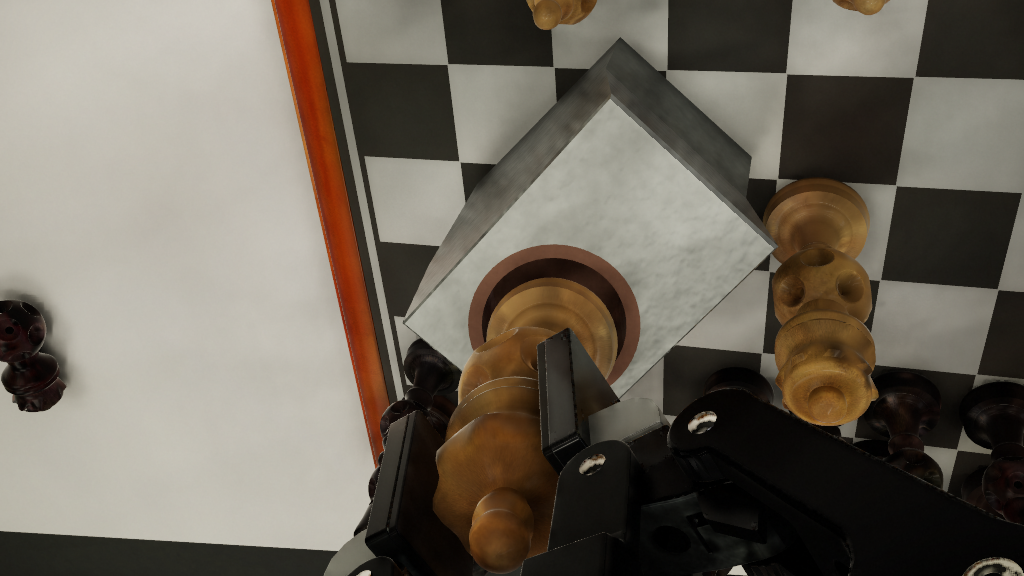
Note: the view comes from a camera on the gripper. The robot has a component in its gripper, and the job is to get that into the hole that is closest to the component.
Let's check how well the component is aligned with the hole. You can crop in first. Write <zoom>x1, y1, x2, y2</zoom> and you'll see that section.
<zoom>310, 96, 790, 576</zoom>
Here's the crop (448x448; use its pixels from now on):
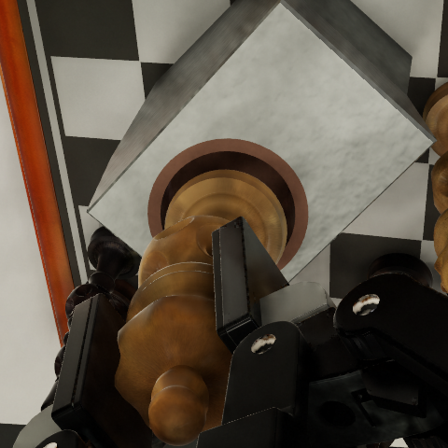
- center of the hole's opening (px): (227, 215)
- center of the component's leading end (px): (226, 228)
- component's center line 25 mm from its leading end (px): (216, 251)
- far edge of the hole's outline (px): (223, 276)
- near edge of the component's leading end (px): (230, 168)
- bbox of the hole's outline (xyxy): [160, 151, 295, 276]
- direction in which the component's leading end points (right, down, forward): [0.15, -0.20, 0.97]
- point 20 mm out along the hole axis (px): (225, 241)
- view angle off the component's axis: 16 deg

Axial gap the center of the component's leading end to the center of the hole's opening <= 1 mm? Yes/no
no
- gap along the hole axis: 9.5 mm
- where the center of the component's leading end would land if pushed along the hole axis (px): (227, 215)

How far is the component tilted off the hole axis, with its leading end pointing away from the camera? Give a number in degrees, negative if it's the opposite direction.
8

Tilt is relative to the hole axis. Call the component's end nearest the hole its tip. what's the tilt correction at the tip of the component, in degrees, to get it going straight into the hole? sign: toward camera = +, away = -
+8°

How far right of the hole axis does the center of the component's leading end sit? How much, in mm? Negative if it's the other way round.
-0.2

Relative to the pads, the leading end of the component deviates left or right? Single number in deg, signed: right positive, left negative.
0

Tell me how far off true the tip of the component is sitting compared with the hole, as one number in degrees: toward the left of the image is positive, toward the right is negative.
-5°
